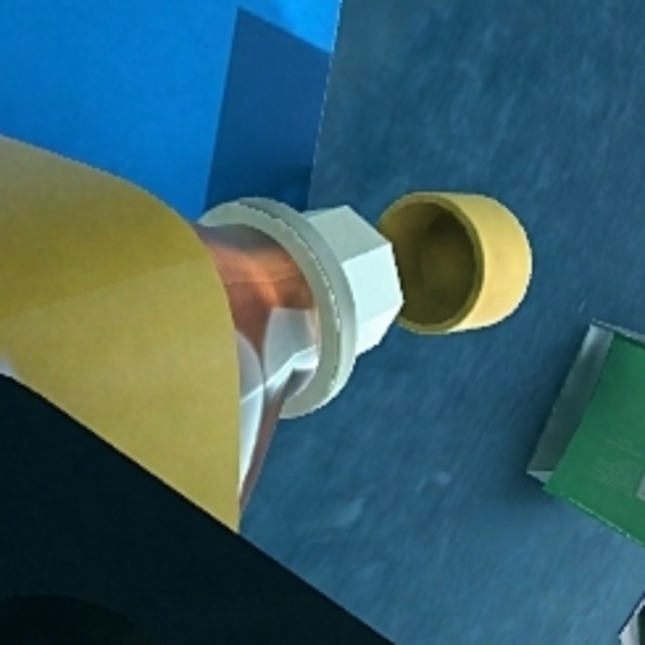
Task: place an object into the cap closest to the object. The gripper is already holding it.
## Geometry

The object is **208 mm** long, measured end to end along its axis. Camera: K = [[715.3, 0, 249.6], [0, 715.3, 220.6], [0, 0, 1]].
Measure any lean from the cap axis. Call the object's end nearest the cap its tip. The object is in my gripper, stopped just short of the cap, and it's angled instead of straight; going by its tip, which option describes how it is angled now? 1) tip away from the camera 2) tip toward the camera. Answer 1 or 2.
1
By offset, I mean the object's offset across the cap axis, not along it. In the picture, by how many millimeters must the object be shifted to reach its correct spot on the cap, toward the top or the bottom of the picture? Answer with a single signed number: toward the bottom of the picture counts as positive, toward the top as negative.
-1 mm
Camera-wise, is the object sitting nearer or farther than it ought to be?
nearer
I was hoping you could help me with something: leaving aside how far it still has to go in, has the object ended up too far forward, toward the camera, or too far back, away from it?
forward
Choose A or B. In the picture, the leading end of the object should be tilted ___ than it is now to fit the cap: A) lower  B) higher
A
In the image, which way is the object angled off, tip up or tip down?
Tip up
